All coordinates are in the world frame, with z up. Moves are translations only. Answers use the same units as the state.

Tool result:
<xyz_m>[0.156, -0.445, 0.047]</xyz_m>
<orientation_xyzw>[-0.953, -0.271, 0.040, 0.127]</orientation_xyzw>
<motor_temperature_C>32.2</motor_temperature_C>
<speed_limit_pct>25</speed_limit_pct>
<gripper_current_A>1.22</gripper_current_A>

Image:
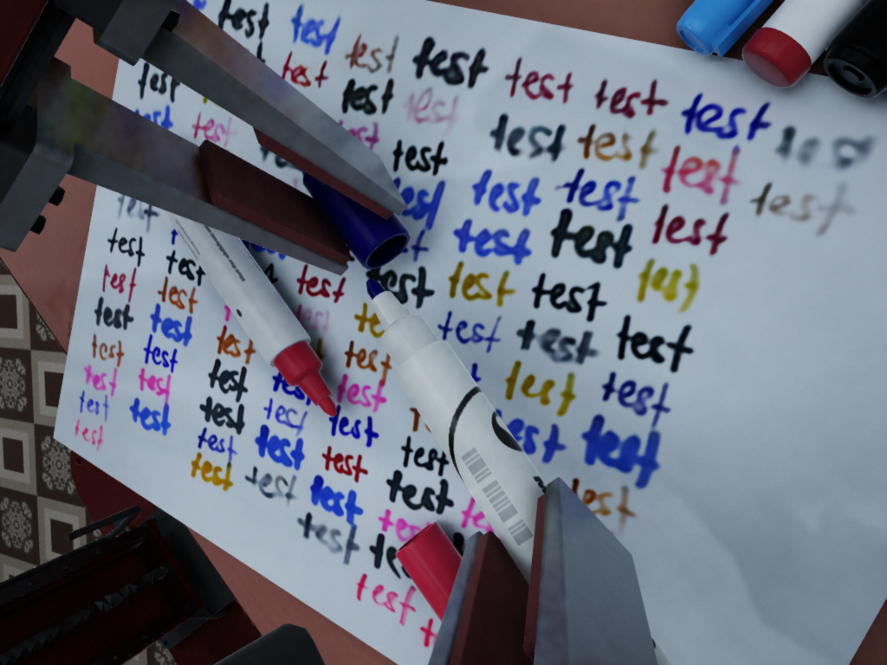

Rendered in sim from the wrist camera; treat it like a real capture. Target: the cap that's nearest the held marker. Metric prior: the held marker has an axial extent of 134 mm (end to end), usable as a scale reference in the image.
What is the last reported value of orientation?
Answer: [-0.953, -0.271, 0.040, 0.127]

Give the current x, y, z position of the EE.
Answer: [0.156, -0.445, 0.047]
